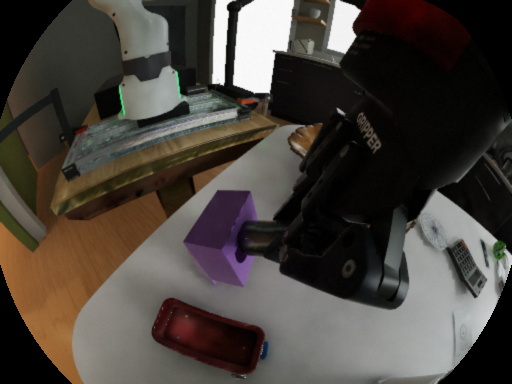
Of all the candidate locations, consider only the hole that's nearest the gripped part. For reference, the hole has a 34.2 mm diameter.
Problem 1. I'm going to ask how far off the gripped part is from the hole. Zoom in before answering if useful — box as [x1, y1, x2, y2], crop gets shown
[210, 180, 310, 280]
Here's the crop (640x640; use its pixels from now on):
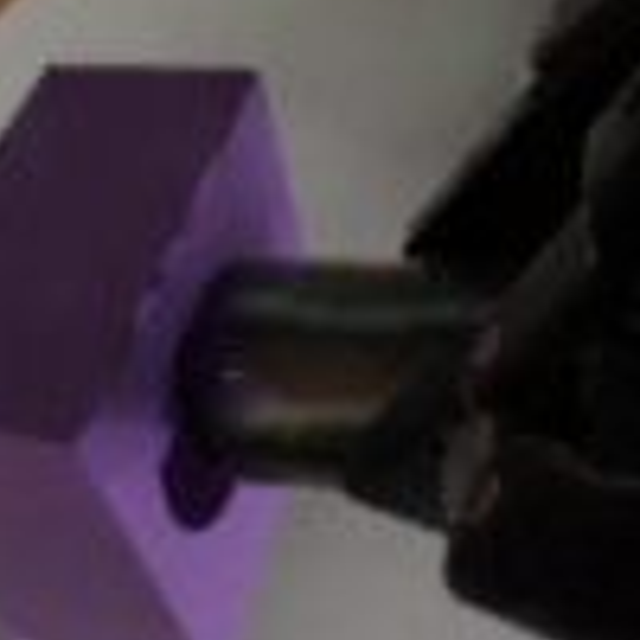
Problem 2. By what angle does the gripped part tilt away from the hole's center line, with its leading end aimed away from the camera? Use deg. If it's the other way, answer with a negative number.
+7
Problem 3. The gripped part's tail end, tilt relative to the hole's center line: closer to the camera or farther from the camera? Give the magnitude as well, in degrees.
7° closer
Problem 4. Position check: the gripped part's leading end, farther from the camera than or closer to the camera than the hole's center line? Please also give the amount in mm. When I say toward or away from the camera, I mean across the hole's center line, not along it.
Unclear from this view: somewhere between 6 mm closer and 4 mm farther. I'd look again from closer, or from another side.
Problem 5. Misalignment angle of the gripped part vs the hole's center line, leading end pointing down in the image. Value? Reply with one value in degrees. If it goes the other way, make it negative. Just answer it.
+2
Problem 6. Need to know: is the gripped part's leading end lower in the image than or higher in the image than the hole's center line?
Higher
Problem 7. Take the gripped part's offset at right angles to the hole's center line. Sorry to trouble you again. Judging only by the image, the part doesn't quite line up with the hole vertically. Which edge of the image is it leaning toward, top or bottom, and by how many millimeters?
Top, 7 mm
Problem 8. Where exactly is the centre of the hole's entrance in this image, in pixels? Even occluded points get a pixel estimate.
(211, 415)
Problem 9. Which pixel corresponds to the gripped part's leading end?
(238, 369)
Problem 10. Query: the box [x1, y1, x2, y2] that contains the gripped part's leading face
[180, 256, 288, 480]
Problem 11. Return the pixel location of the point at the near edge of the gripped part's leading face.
(181, 360)
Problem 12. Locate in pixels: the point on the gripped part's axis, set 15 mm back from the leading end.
(335, 375)
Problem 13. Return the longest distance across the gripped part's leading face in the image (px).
224
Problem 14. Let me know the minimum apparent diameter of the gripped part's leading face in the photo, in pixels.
107
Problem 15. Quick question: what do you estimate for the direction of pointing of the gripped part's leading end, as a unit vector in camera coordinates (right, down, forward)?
[-0.90, 0.05, 0.43]
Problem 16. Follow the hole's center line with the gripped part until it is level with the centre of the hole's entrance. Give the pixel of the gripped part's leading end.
(221, 367)
